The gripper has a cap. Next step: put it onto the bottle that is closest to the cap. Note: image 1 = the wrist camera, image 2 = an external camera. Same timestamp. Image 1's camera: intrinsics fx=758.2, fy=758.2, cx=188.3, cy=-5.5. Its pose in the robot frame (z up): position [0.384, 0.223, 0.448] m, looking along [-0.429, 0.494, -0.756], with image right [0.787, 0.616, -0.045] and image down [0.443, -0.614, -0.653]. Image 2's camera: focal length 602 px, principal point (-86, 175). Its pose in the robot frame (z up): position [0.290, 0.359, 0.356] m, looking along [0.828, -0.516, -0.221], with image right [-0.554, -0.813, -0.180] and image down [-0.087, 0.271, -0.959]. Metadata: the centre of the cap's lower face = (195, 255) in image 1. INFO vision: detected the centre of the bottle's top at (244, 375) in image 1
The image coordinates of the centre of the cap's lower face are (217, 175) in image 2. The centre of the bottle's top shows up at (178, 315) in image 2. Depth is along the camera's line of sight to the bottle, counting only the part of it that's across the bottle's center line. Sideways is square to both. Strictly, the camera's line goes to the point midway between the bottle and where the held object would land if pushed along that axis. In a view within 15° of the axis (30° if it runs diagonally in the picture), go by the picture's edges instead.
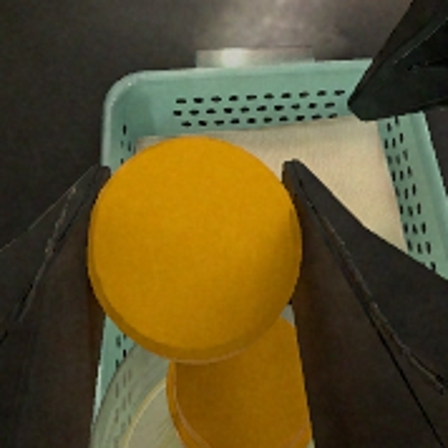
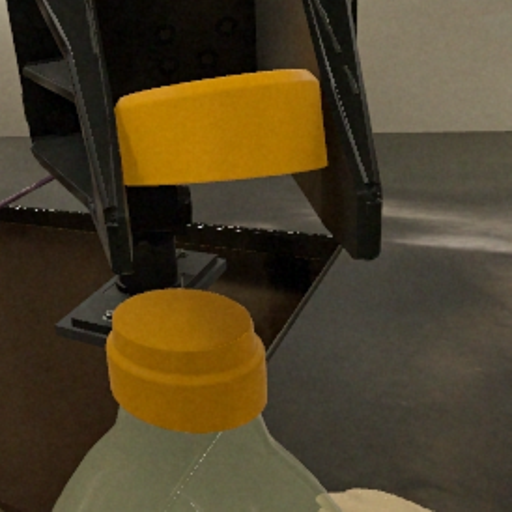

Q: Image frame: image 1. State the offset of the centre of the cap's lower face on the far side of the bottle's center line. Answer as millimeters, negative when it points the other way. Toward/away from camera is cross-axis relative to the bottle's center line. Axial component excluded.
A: 10.3

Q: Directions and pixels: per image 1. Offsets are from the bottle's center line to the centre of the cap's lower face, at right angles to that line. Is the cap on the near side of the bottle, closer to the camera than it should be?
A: No

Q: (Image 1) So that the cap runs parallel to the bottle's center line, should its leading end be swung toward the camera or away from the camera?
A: toward

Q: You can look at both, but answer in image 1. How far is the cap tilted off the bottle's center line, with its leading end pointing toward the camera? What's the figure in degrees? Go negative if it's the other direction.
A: -13
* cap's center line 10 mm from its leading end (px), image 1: (194, 245)
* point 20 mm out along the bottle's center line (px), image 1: (245, 343)
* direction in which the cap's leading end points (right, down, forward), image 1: [0.03, 0.47, 0.88]
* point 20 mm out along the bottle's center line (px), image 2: (170, 227)
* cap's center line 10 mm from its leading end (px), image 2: (211, 119)
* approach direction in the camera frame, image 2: [0.18, 0.96, 0.22]
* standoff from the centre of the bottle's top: 33.1 mm
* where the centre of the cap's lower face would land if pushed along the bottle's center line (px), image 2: (229, 340)
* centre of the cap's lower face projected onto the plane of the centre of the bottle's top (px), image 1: (201, 320)

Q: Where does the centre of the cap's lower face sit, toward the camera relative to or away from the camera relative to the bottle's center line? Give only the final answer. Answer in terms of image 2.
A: toward

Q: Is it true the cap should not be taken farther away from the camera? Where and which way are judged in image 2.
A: No
